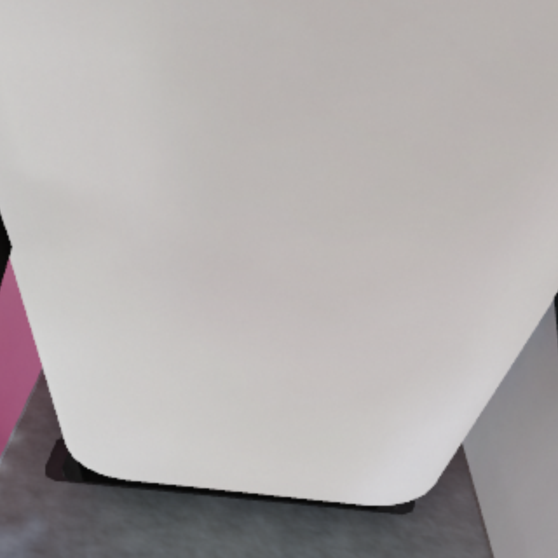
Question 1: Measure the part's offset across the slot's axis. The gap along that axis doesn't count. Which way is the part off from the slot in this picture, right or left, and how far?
Right, 3.9 mm
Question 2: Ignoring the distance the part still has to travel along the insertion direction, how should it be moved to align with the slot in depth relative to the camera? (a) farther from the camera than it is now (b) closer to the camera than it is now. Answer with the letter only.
a
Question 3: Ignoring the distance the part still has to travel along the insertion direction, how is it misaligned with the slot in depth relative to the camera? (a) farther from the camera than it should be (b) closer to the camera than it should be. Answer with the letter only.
b
